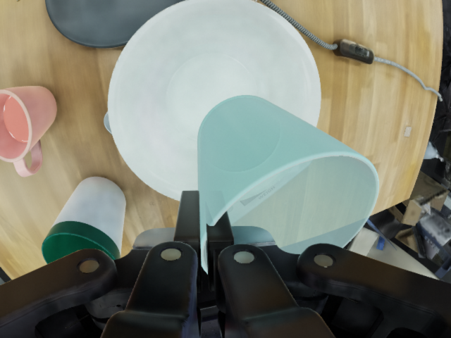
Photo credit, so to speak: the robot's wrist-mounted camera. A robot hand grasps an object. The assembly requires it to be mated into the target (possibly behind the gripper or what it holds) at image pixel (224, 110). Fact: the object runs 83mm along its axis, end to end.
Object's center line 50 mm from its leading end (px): (270, 185)
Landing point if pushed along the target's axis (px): (234, 128)
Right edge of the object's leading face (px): (280, 133)
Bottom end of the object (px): (241, 136)
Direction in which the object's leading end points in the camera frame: [-0.23, -0.57, 0.79]

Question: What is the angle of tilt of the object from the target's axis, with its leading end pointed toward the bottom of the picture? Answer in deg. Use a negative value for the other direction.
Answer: -7.6

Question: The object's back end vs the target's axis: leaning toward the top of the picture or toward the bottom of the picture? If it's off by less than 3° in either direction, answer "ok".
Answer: Down
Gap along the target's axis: 16.6 mm

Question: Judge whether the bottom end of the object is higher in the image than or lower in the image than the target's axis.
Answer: Lower

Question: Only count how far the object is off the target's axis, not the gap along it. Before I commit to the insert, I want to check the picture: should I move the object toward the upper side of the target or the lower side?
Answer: Move it toward the upper side in the picture.
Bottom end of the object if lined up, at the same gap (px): (230, 116)
